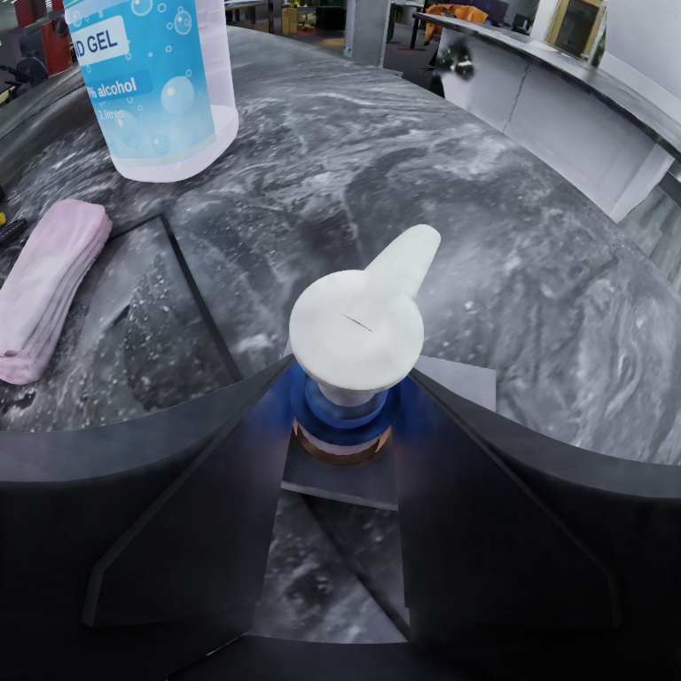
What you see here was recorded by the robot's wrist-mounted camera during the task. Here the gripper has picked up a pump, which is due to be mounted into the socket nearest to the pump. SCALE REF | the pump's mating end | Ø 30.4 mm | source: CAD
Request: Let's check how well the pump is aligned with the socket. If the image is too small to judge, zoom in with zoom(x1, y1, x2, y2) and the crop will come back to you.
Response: zoom(200, 180, 520, 500)
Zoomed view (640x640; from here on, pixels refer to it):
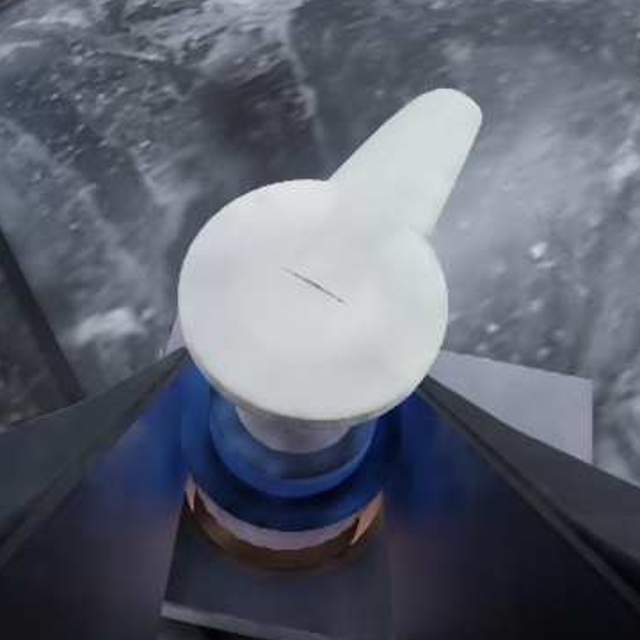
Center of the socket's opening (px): (285, 468)
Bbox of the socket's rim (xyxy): [183, 377, 385, 567]
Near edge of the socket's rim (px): (263, 566)
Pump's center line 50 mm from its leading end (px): (310, 321)
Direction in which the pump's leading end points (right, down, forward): [-0.04, 0.44, 0.90]
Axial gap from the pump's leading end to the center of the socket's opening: 4.7 mm
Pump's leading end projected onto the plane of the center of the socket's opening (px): (284, 466)
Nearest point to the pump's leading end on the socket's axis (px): (287, 460)
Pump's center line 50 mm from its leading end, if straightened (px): (320, 299)

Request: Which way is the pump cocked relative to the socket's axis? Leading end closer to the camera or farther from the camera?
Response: Farther

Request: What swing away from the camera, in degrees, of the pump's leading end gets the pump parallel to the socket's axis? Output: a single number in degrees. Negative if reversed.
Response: -3

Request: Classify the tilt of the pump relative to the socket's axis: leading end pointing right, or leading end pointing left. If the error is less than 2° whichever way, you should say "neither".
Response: neither
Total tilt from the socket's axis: 3°
